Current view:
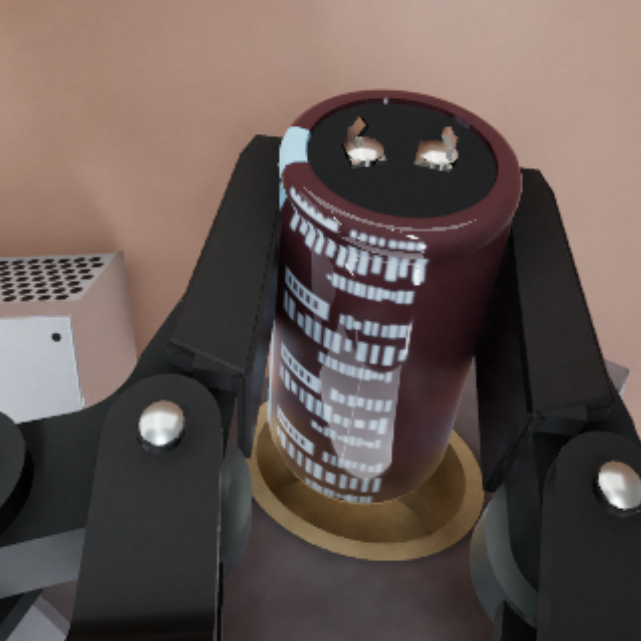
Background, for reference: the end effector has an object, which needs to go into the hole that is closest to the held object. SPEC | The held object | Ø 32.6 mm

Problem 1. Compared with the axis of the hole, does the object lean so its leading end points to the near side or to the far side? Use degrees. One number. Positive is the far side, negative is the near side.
+22
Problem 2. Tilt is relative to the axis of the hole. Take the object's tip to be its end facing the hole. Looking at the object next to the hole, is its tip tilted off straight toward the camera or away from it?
Its tip is tilted off away from the camera.
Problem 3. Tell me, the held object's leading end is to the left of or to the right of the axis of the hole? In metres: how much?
Left, 0.0018 m
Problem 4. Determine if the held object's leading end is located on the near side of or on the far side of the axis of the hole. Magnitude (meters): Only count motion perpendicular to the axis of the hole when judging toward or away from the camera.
Near side, 0.0003 m
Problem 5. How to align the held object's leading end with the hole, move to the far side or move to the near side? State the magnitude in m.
Far side, 0.0003 m
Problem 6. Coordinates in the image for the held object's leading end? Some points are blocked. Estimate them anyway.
[358, 416]
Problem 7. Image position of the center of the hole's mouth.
[360, 457]
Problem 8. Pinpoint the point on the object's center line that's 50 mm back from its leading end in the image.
[391, 210]
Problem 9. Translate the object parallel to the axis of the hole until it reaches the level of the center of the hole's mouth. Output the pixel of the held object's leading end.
[350, 456]
